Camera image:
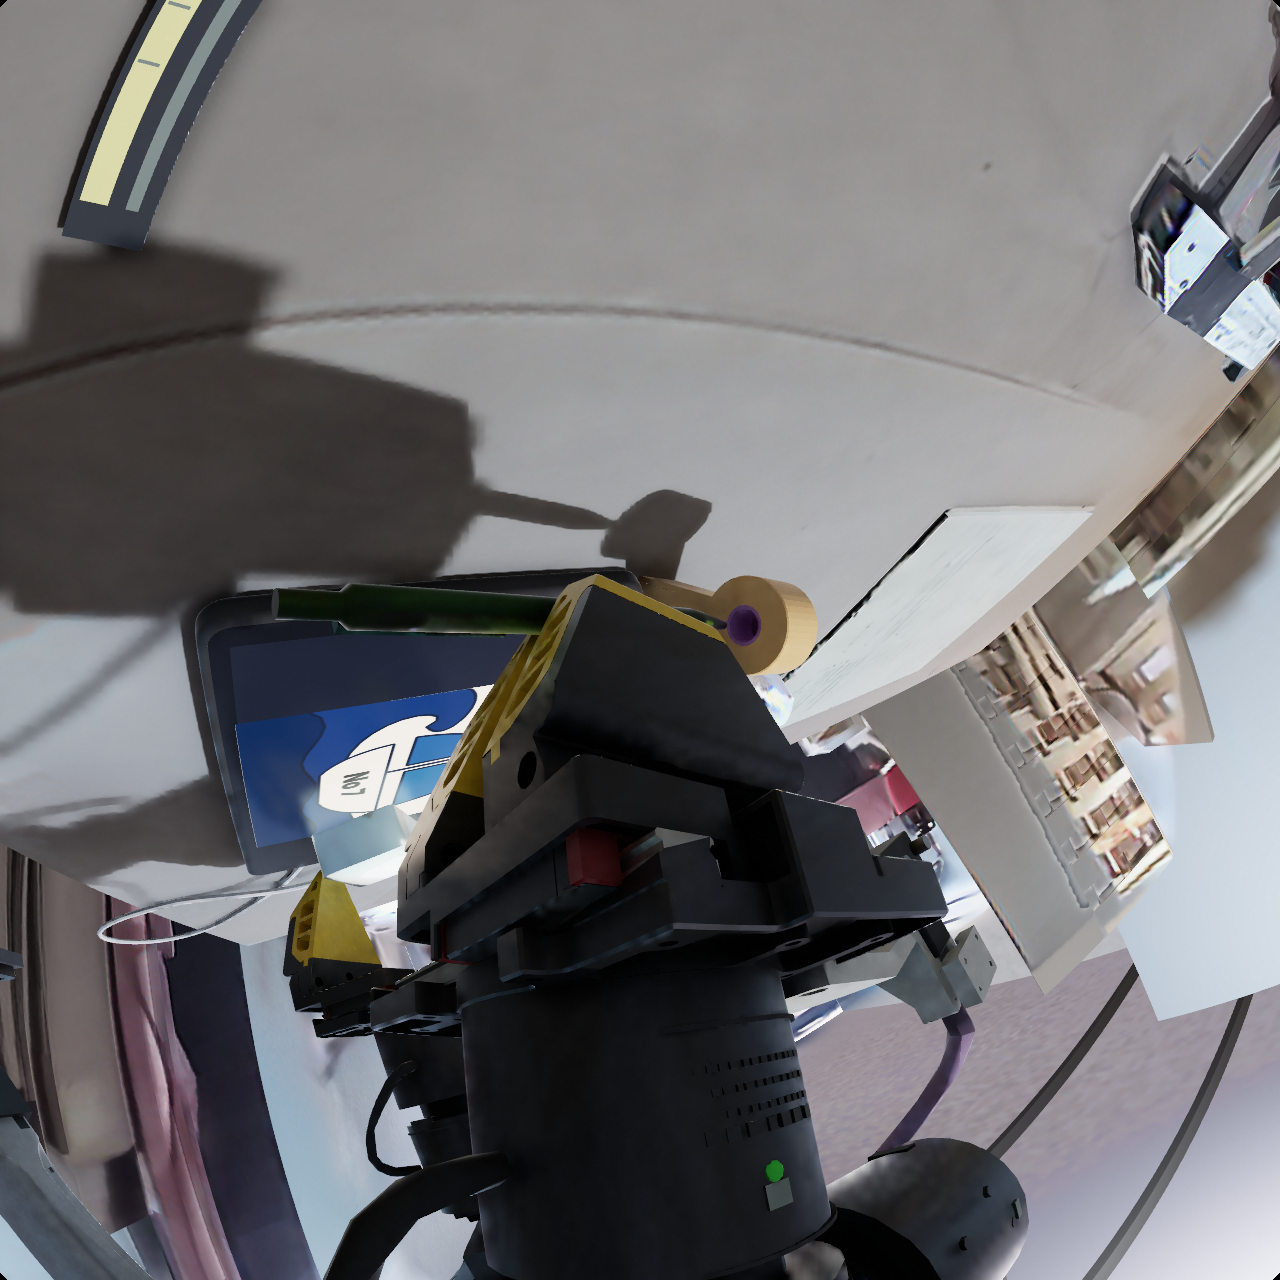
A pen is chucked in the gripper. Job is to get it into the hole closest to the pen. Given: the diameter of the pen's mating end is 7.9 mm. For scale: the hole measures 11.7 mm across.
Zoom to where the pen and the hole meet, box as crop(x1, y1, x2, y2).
crop(690, 580, 790, 680)
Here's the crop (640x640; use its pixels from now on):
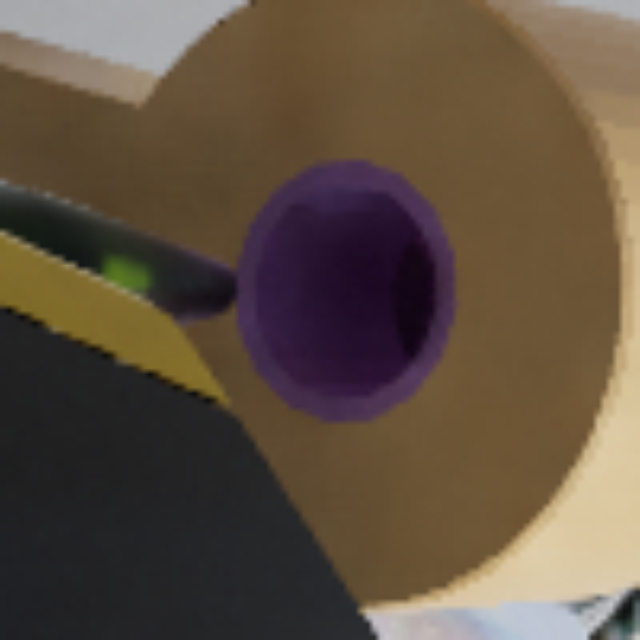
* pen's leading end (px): (225, 289)
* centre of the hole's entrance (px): (344, 291)
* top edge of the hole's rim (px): (349, 182)
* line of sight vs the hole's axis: 32°
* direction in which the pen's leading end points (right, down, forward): [0.67, 0.01, 0.74]
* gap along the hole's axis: 6.1 mm
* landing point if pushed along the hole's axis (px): (287, 292)
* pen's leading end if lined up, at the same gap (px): (283, 287)

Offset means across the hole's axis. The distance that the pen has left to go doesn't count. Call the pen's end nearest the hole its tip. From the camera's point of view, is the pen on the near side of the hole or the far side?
The far side.

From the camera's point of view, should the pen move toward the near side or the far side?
Toward the near side.

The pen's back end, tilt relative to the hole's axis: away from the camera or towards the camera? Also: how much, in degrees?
away, 1°
